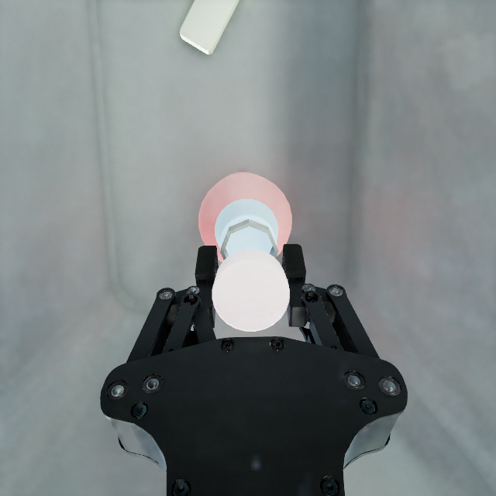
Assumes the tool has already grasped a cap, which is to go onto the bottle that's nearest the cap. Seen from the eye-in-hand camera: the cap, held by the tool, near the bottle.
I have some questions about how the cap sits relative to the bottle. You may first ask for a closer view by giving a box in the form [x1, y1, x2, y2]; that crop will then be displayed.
[110, 190, 320, 400]
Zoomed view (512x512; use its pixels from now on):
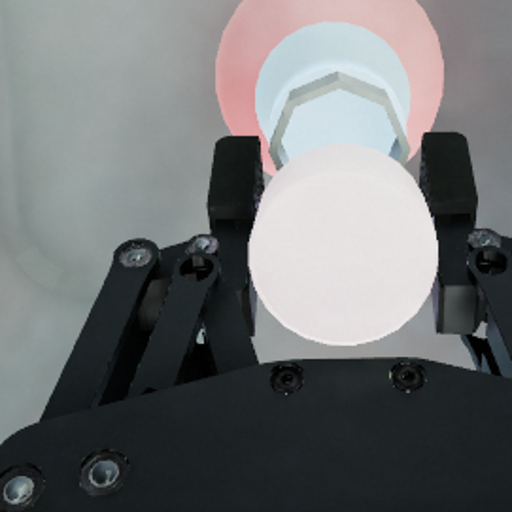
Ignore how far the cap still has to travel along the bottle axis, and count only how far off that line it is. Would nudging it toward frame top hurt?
No
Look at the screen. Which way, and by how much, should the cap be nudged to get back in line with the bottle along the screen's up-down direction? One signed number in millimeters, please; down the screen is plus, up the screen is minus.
-12.9 mm
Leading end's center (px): (342, 228)
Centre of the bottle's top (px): (339, 151)
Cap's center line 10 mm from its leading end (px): (343, 245)
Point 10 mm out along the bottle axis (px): (341, 163)
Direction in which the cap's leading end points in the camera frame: [0.00, -0.20, 0.98]
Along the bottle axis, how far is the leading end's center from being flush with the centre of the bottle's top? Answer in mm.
Can't tell exactly when looking along the axis: about 0 to 9 mm. A look from the side would help.
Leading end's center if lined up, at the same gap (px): (340, 155)
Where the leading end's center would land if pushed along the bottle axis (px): (342, 222)
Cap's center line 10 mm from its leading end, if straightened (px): (344, 245)
